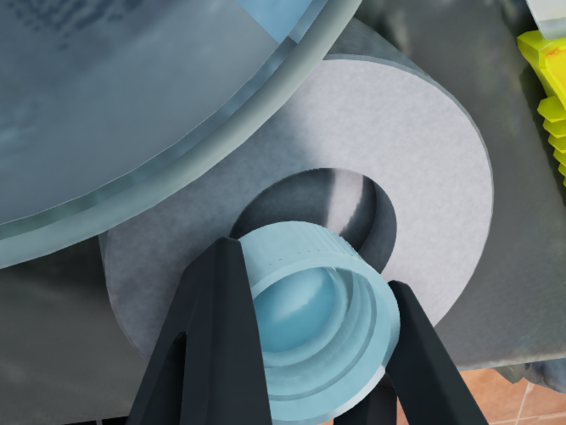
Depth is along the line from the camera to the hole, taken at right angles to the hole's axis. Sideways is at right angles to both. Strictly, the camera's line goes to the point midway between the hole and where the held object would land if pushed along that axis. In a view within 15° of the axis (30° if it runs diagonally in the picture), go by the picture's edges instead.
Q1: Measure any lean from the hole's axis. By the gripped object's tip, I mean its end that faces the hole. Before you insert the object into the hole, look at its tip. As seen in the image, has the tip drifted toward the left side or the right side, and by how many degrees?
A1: The left side, 5 degrees
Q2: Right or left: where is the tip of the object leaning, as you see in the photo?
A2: left
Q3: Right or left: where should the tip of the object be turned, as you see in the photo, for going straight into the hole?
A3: right
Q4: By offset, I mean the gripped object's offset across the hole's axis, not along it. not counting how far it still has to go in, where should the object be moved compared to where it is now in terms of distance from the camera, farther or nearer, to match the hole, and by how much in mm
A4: nearer, 4 mm
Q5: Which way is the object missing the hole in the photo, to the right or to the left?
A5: It's missing it to the left.
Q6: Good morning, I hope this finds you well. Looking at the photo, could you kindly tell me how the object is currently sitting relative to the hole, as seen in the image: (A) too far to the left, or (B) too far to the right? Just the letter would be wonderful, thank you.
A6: A
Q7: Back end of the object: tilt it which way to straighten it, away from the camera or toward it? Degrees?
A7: Away from the camera, 5°
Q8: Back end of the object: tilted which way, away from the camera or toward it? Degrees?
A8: Toward the camera, 5°
